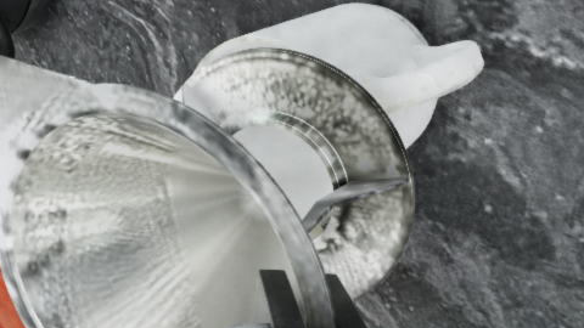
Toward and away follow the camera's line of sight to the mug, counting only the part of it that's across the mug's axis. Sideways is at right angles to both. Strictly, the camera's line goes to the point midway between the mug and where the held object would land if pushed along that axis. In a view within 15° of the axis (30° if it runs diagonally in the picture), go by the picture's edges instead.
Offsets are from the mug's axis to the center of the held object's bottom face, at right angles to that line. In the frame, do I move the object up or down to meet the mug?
up

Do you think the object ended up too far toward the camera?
Yes

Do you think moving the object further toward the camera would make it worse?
Yes

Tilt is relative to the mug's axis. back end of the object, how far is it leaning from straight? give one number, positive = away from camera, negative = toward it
-9°

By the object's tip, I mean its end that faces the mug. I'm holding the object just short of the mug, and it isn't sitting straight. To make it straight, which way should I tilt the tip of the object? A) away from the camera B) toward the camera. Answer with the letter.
B
